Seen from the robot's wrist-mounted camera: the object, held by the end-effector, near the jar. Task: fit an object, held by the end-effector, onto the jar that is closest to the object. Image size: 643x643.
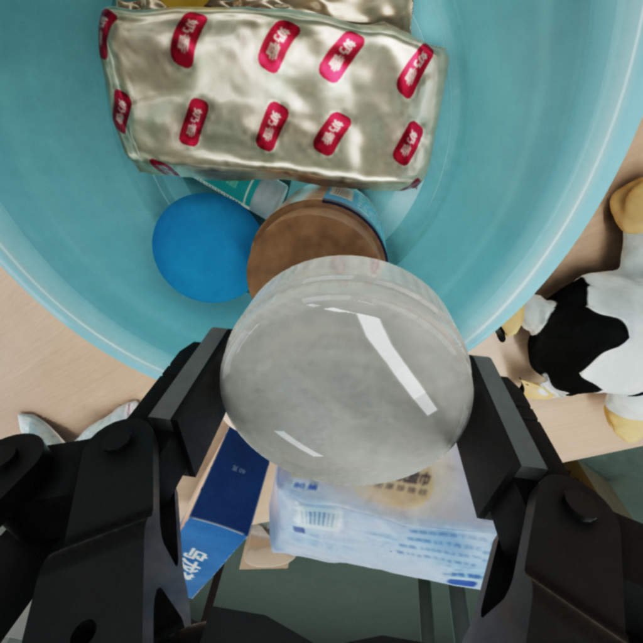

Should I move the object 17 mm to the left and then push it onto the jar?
Not yet. Swing the object's rear end 3 degrees away from the viewer, pivoting on its leading end. Then make that move, and guide it straight on.
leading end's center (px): (344, 358)
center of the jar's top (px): (313, 284)
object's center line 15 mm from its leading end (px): (342, 389)
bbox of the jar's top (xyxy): [246, 214, 383, 340]
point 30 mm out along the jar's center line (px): (301, 320)
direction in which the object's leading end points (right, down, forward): [0.12, -0.50, 0.86]
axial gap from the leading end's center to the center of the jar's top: 46 mm
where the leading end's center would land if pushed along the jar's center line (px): (350, 293)
